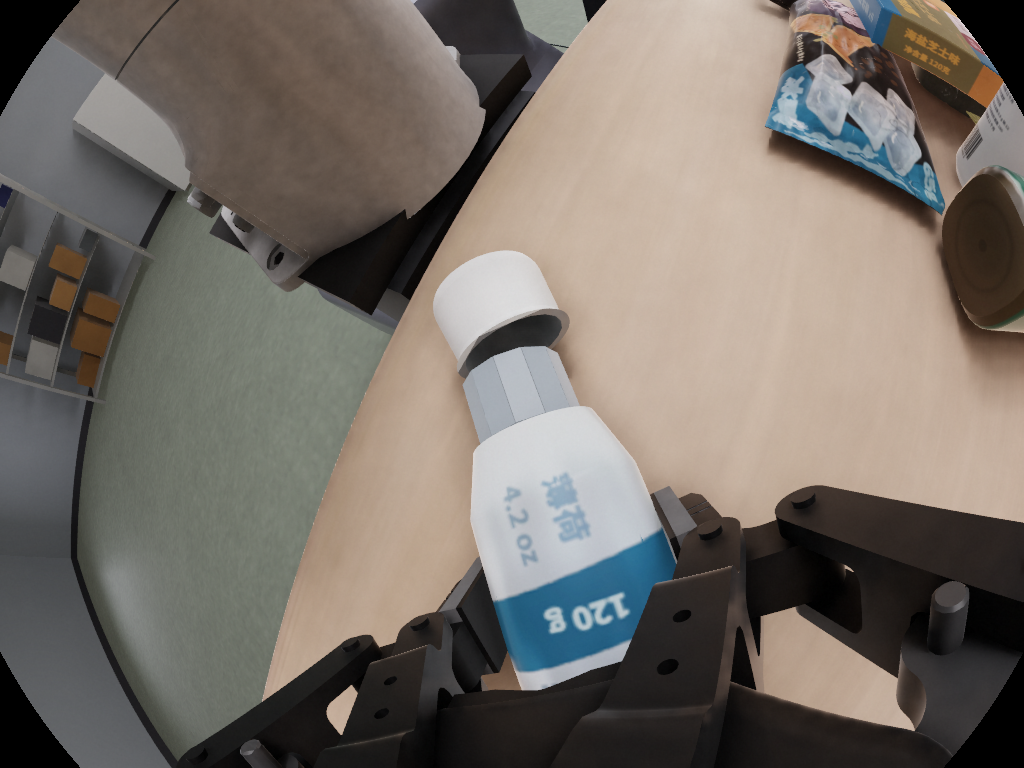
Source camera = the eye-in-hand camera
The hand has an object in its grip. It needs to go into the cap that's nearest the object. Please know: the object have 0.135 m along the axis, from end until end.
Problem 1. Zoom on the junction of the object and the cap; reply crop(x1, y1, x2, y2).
crop(260, 188, 840, 768)
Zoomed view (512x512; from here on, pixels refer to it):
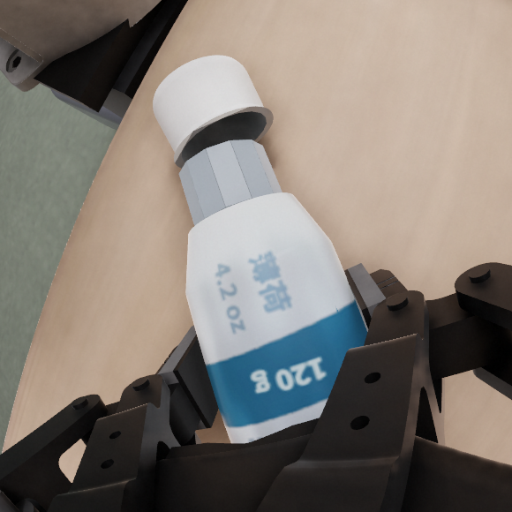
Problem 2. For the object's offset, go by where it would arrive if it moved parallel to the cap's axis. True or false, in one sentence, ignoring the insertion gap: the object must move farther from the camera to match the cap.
False, it must not move farther from the camera.
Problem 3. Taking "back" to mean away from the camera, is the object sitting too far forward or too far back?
too far back
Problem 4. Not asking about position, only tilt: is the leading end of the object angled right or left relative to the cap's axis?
right
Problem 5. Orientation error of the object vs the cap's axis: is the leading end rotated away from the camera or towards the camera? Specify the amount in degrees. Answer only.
away, 5°
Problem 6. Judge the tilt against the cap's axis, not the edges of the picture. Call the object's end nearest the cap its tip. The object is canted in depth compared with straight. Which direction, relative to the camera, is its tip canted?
Away from the camera
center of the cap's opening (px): (224, 140)
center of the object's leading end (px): (222, 164)
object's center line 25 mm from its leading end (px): (244, 226)
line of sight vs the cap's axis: 67°
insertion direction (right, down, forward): [-0.41, -0.85, 0.32]
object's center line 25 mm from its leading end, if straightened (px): (251, 225)
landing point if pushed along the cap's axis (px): (214, 149)
